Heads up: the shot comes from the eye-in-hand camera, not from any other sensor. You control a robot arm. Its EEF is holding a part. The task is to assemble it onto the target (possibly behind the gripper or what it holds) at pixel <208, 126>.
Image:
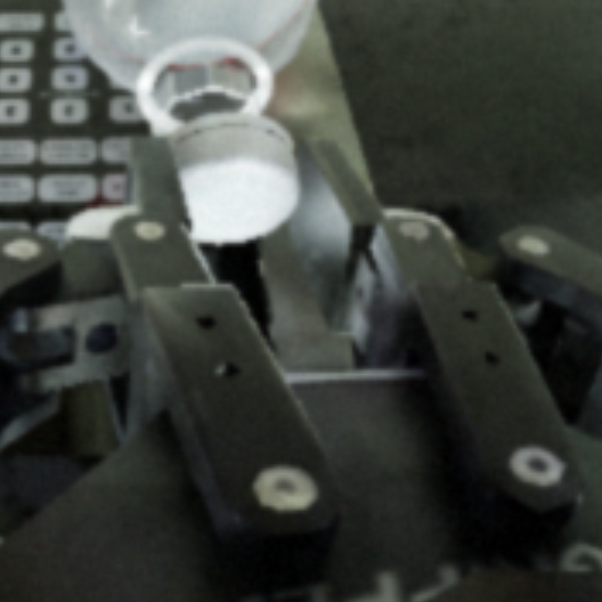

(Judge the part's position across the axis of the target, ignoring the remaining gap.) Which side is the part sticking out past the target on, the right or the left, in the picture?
right
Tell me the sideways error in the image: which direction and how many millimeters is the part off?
Right, 2.4 mm
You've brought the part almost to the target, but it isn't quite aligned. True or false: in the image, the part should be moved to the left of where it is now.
True
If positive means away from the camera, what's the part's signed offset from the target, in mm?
+2.9 mm
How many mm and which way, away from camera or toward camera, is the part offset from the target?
2.9 mm away from the camera.
